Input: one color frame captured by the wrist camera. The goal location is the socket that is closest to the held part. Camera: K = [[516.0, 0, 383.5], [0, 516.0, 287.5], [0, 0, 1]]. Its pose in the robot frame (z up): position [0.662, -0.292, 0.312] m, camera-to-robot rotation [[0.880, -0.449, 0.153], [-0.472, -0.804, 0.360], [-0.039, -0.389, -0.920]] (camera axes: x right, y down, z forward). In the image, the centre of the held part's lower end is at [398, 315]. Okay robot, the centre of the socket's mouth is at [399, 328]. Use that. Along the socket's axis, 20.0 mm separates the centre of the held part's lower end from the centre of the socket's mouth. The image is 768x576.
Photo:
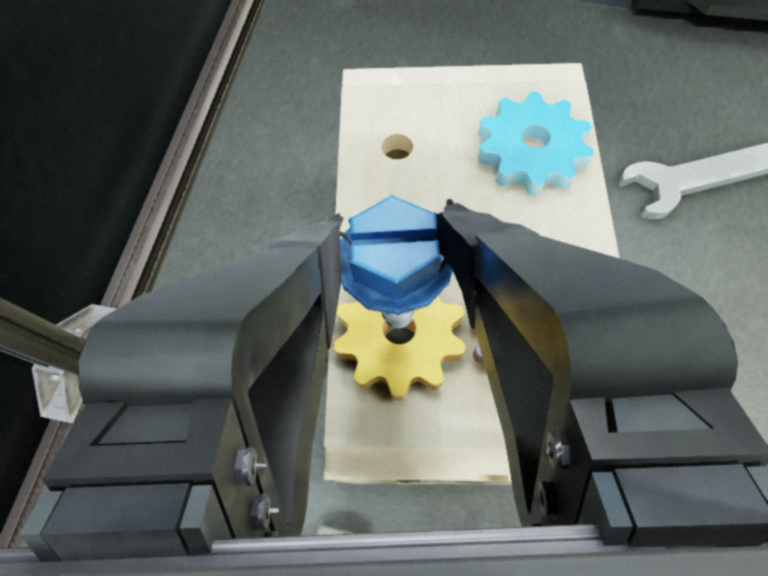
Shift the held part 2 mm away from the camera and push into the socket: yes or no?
Yes. It's already straight, so go ahead.

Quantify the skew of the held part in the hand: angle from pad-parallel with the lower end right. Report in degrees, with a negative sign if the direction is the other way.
-1

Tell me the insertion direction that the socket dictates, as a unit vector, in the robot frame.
[0.00, 0.00, -1.00]

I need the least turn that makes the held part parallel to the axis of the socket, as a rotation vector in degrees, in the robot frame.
[1, 0, 0]

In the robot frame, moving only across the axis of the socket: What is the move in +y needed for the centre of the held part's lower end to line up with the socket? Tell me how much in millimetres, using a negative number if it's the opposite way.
+2

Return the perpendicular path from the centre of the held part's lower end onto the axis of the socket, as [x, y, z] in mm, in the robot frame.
[0.8, 1.6, 0.0]

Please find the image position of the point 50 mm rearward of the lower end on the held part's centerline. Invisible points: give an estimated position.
[396, 251]

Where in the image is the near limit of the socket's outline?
[399, 344]

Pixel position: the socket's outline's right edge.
[416, 327]

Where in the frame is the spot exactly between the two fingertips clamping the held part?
[393, 232]

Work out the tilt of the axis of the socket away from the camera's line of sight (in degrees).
18 degrees

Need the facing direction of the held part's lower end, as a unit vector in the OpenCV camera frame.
[0.04, 0.40, 0.92]

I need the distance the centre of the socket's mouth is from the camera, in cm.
20.8 cm

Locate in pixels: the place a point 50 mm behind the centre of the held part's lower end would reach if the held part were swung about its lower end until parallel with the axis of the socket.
[396, 253]

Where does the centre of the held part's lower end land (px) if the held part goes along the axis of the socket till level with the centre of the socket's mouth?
[399, 332]

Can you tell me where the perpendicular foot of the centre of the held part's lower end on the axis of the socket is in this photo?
[398, 310]
